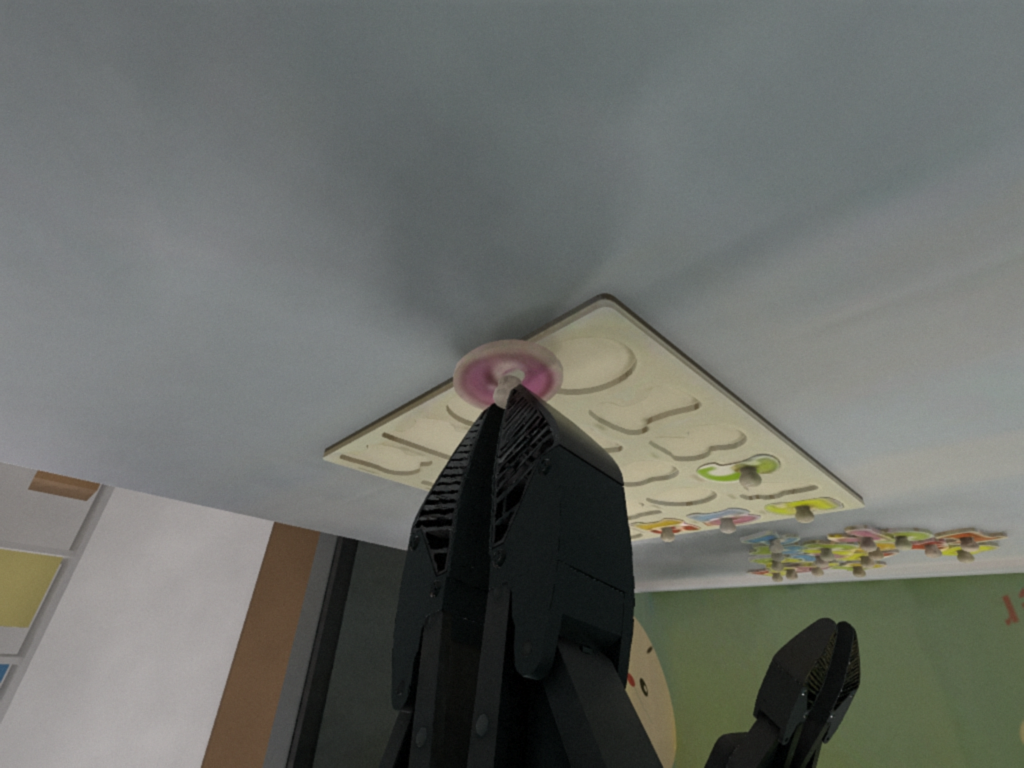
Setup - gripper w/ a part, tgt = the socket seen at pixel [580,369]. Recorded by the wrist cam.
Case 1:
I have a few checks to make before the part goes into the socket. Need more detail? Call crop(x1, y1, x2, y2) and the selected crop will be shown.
crop(320, 140, 770, 590)
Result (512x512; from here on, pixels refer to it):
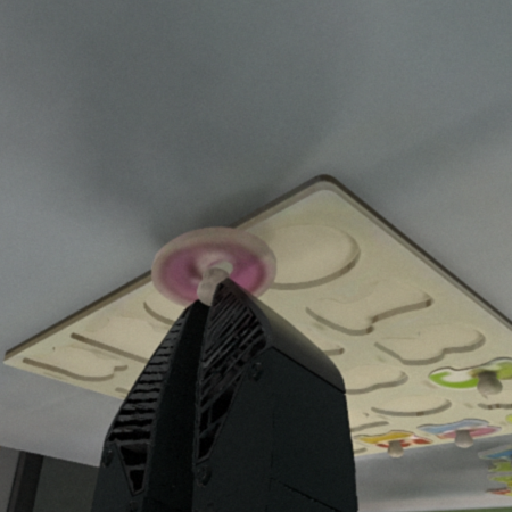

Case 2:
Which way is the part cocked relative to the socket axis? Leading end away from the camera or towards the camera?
away

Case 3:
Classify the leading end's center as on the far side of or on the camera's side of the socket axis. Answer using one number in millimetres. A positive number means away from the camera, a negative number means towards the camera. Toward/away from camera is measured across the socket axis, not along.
-6

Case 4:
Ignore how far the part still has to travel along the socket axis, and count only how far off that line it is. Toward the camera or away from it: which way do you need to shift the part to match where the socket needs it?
Away

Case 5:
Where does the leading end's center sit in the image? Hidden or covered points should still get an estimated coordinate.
(212, 268)

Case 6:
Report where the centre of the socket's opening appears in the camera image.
(296, 260)

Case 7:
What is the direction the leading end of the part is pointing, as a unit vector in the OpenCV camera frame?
[0.06, -0.80, 0.60]

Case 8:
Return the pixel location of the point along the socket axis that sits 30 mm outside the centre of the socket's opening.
(298, 338)

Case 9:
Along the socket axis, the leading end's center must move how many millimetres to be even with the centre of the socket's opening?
8 mm

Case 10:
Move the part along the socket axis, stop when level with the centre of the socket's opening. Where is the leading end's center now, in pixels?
(213, 249)

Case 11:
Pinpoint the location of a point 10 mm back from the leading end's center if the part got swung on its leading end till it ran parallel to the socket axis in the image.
(210, 294)
